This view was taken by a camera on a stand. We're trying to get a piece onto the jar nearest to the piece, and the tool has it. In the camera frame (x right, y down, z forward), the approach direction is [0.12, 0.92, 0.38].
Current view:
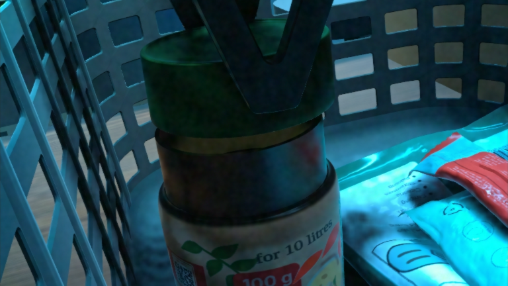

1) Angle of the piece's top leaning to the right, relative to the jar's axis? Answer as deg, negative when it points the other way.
1

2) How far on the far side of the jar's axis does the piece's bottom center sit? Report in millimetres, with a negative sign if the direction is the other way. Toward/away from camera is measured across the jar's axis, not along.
8.8

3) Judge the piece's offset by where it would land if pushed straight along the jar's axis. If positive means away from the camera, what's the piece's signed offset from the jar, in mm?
+8.8 mm

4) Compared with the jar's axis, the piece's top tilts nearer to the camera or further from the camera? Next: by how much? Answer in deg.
0°
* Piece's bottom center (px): (242, 103)
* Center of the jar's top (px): (238, 120)
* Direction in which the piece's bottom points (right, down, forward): [0.11, 0.92, 0.38]
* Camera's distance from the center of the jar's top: 20.2 cm
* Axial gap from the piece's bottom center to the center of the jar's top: 3.2 mm
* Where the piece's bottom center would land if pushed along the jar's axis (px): (243, 111)
